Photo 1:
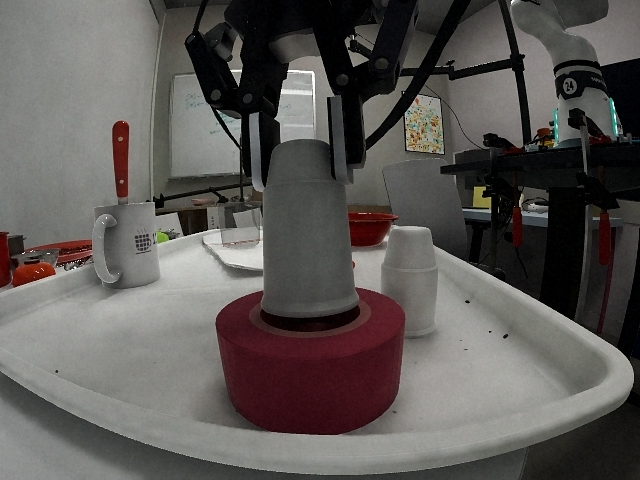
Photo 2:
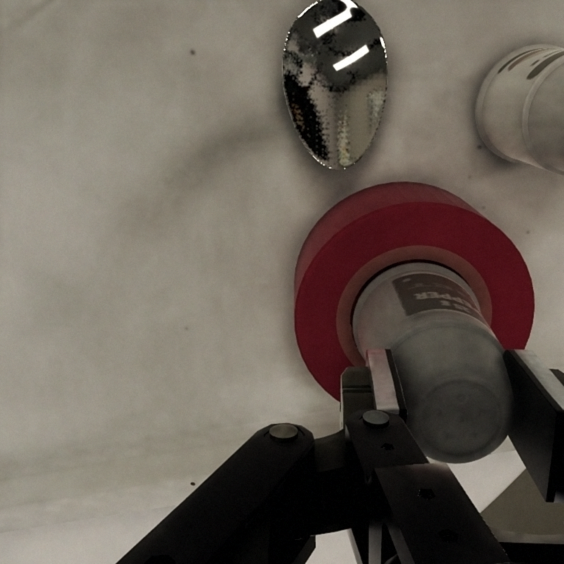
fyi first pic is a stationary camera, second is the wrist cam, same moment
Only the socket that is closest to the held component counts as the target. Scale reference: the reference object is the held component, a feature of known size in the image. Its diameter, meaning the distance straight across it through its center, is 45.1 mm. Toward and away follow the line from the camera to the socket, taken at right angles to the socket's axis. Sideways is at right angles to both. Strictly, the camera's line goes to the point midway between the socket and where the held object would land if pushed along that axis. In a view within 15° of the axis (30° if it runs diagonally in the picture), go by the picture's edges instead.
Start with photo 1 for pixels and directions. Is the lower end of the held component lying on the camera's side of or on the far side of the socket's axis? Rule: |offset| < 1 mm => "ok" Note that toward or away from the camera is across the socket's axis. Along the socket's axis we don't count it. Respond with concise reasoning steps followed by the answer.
Photo 1: leading end at (310, 303), socket at (310, 310)
Photo 2: leading end at (415, 323), socket at (413, 319)
Let g be the gap along the axis, d the offset away from photo 1's camera, and s the offset to the right in photo 1
s ≈ 0.1 mm
In photo 1 it looks 3.2 mm out along the axis: 0.93 g + 0.37 d = 3.2
In photo 2 it looks 1.4 mm out along the axis: 0.44 g - 0.89 d + 0.13 s = 1.4
Solving: g = 3.4 mm, d = 0.1 mm
=> ok
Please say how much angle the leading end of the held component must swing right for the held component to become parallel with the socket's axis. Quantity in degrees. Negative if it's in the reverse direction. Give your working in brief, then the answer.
Leading end at (310, 303)
50 mm back along its center line: (304, 194)
If it were straight, that would be at (306, 193)
The difference has a component of 2.3 px left
At about 2.26 px/mm, that's 2.3 / 2.26 = 1.0 mm
Its rear end leans asin(1.0 / 50) = 1° that way, so its leading end points right
=> -1
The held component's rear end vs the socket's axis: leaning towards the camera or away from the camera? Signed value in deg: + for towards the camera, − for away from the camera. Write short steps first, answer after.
If it were straight, the held component would be seen about 70° from end-on
It's seen about 76° from end-on
Its rear end leans 76 - 70 = 6° away from the camera, so its leading end points towards the camera
=> -6
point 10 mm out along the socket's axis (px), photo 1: (309, 290)
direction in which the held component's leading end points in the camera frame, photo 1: [0.05, 1.00, 0.04]
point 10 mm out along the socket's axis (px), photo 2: (419, 331)
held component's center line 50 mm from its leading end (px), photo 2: (441, 380)
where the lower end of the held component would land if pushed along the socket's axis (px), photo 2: (414, 319)
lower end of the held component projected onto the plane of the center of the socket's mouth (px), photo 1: (310, 310)
